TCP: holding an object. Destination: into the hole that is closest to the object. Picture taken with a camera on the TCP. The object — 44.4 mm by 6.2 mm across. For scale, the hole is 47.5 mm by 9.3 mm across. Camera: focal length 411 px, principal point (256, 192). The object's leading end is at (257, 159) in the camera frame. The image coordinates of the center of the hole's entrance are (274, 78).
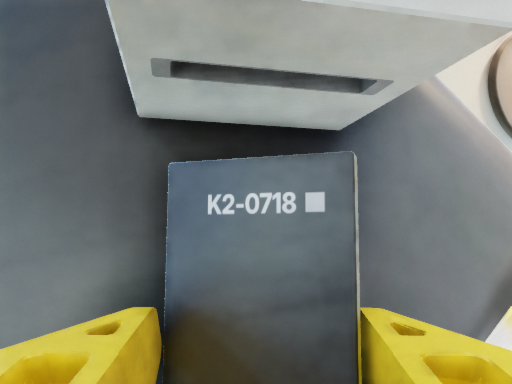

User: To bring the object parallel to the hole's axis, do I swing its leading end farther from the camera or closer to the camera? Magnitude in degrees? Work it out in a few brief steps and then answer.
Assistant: Leading end at (257, 159)
30 mm back along its center line: (256, 291)
If it were straight, that would be at (255, 291)
The difference has a component of 0.3 px closer to the camera
At about 0.68 px/mm, that's 0.3 / 0.68 = 0.4 mm
Its rear end leans asin(0.4 / 30) = 1° that way, so its leading end points farther from the camera
=> 1 deg closer

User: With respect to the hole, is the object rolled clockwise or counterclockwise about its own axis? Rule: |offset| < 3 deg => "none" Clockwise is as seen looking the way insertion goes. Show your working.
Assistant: Across its leading end, its midline runs from (174, 164) to (355, 152)
Matched to the hole, that would run from (158, 154) to (347, 163)
So it's rolled about 32° counterclockwise
=> counterclockwise

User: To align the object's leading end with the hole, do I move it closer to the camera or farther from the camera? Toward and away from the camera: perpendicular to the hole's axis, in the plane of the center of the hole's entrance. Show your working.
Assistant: Leading end at (257, 159), hole at (274, 78)
Gap along the axis ≈ 18.7 mm
Pushed straight in, it lands at (258, 80)
Its miss has a component of 2.2 px farther from the camera
Scale that way ≈ 1.56 px/mm
Offset = 2.2 / 1.56 = 1.4 mm
=> closer

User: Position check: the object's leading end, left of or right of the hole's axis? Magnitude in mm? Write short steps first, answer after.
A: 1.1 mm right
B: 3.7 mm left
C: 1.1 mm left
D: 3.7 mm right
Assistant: Leading end at (257, 159), hole at (274, 78)
Gap along the axis ≈ 18.7 mm
Pushed straight in, it lands at (258, 80)
Its miss has a component of 16.0 px left
Scale that way ≈ 4.29 px/mm
Offset = 16.0 / 4.29 = 3.7 mm
=> B

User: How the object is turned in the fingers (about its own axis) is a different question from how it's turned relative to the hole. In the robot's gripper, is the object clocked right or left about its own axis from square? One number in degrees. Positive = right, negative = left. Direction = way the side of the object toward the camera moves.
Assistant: -21
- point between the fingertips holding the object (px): (256, 326)
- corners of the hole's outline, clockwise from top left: (169, 60), (378, 80), (360, 93), (169, 76)
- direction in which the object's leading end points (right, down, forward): [0.01, -0.99, 0.11]
